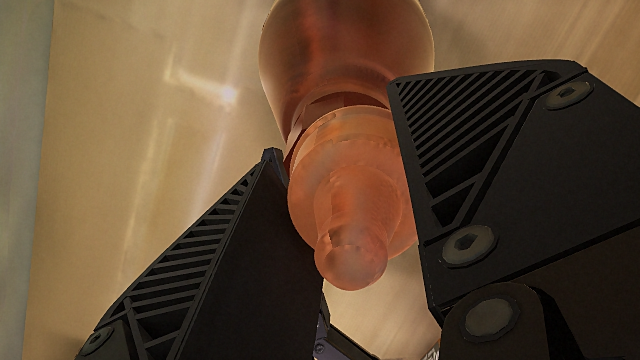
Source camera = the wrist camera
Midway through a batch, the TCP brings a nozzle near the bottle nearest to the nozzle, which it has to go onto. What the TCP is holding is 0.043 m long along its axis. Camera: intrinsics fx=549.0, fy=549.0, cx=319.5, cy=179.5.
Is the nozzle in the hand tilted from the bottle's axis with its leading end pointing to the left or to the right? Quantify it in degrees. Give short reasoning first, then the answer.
Leading end at [362, 174]
30 mm back along its center line: [355, 234]
If it were straight, that would be at [366, 256]
The difference has a component of 10.8 px to the left
At about 5.65 px/mm, that's 10.8 / 5.65 = 1.9 mm
Its tail end leans asin(1.9 / 30) = 4° that way, so its leading end points to the right
=> 4° right

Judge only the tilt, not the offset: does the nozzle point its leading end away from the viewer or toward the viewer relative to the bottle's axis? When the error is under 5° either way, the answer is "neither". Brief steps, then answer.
Leading end at [362, 174]
30 mm back along its center line: [355, 234]
If it were straight, that would be at [366, 256]
The difference has a component of 20.1 px toward the viewer
At about 4.55 px/mm, that's 20.1 / 4.55 = 4.4 mm
Its tail end leans asin(4.4 / 30) = 8° that way, so its leading end points away from the viewer
=> Away
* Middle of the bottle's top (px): [336, 168]
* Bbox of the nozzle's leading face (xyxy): [291, 104, 434, 237]
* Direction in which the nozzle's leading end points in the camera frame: [0.11, -0.37, 0.92]
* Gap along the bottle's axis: 2.8 mm
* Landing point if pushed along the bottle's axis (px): [361, 168]
